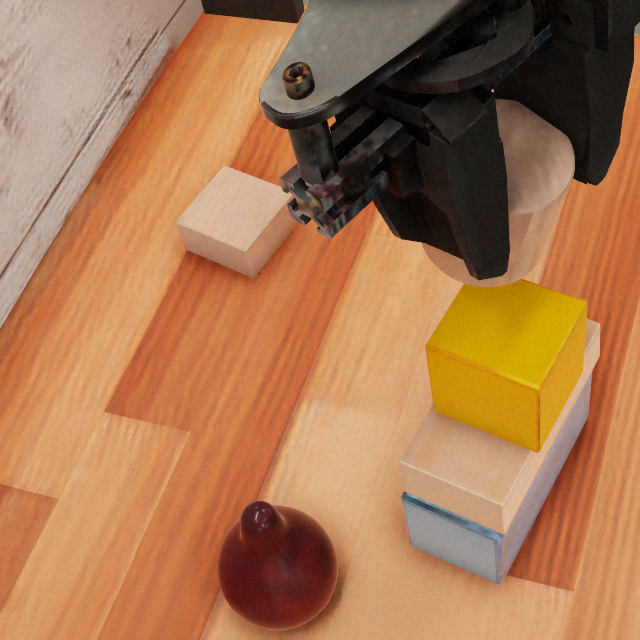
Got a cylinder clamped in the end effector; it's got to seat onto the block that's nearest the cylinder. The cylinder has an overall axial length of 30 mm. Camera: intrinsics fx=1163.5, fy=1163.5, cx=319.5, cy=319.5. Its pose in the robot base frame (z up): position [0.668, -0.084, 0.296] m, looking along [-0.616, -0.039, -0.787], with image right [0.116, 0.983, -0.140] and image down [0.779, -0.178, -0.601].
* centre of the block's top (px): [506, 322]
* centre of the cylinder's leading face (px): [482, 232]
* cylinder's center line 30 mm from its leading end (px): [504, 154]
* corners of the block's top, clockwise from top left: [476, 260], [589, 299], [540, 390], [422, 346]
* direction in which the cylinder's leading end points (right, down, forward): [-0.03, 0.47, 0.88]
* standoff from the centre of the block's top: 20 mm
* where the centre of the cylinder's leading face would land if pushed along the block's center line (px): [484, 286]
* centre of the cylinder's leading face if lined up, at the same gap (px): [505, 269]
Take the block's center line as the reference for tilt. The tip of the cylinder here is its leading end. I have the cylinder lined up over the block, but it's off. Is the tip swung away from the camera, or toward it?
Away from the camera.
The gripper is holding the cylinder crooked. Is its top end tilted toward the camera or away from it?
toward
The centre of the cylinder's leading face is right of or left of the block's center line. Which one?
left
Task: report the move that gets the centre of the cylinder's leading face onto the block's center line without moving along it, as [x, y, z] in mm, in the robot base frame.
[11.9, 2.7, 0.0]
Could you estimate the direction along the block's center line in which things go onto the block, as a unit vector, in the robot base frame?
[0.00, 0.00, -1.00]
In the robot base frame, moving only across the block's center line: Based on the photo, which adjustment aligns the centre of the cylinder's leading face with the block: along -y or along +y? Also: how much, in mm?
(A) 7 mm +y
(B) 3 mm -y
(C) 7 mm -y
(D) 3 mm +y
D
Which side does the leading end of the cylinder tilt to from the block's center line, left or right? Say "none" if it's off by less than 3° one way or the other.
left
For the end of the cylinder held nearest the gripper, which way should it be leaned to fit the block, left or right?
left
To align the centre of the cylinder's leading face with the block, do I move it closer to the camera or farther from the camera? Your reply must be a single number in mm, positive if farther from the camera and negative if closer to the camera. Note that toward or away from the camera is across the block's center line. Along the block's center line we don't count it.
-11
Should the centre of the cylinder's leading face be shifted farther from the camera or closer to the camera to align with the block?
closer
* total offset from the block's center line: 12 mm
